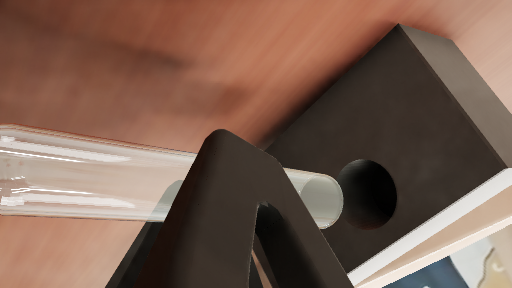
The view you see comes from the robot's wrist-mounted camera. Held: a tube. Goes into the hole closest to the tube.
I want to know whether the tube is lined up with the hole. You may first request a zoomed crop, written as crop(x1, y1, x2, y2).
crop(240, 90, 430, 280)
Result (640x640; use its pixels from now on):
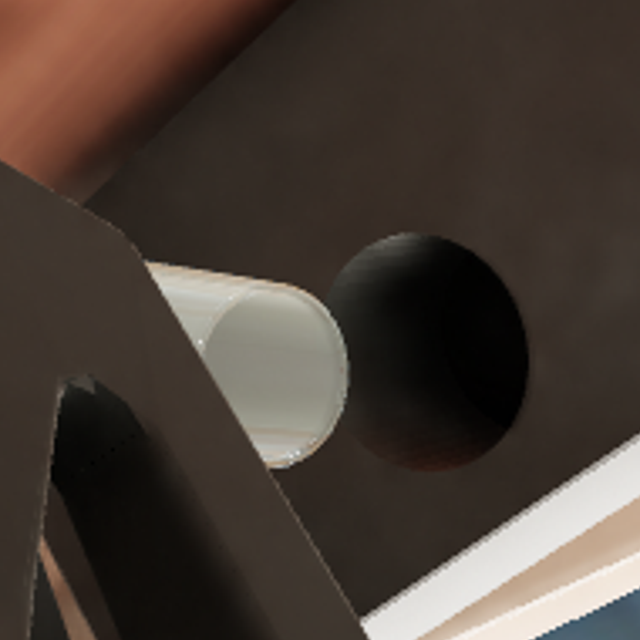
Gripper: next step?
Swing the tube's rear end 9° down in the image and 2° farther from the camera, pivoting on its leading end. Shift the tube 1.9 mm closer to the camera. Then push it straight in.
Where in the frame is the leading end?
(269, 375)
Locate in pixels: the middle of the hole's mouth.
(418, 352)
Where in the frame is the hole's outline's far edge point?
(319, 370)
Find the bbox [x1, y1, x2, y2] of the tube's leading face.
[194, 283, 349, 468]
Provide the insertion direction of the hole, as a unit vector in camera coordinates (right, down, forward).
[0.65, -0.02, 0.76]
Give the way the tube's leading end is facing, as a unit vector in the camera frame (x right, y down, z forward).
[0.64, 0.14, 0.75]
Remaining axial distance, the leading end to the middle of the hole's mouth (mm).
15.4 mm
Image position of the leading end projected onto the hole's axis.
(295, 375)
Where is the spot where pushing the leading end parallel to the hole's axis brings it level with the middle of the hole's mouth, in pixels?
(393, 352)
